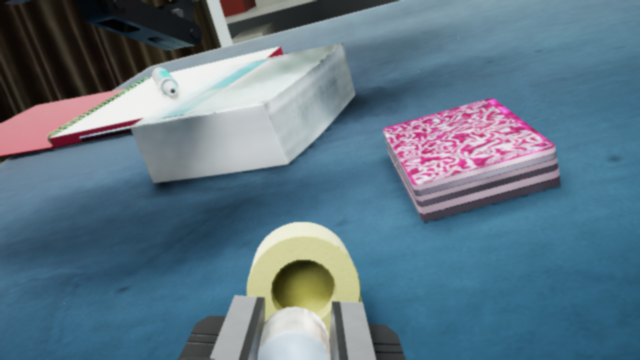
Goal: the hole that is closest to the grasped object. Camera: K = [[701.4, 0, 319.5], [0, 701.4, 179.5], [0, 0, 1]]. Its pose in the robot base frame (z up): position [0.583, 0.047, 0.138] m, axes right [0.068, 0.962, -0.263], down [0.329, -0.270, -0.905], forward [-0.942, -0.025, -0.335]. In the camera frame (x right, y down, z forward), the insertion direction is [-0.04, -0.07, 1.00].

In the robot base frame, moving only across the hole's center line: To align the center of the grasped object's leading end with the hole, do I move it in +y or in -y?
+y
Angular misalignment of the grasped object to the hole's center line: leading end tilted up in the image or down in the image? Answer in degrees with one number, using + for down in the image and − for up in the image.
-2
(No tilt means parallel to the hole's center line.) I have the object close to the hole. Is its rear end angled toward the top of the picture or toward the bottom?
Bottom
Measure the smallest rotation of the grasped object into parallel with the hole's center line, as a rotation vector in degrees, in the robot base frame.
[0, -2, 2]
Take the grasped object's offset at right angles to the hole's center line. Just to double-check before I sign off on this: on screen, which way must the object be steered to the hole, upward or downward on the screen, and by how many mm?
Upward, 1.5 mm
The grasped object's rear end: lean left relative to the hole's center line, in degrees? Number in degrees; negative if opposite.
1
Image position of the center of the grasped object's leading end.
[294, 340]
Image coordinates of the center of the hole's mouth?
[303, 292]
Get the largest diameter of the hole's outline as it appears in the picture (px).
66 px
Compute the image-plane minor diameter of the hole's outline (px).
64 px
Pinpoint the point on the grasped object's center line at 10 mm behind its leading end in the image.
[293, 355]
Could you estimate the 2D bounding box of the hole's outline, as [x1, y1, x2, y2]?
[270, 259, 336, 324]
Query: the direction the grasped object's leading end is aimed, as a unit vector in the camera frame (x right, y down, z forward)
[-0.02, -0.11, 0.99]
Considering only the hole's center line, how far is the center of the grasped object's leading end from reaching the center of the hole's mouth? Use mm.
Hard to tell when looking along the axis: roughly 30 to 51 mm. A side view would settle it.
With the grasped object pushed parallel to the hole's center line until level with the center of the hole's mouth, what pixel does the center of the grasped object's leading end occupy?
[293, 297]
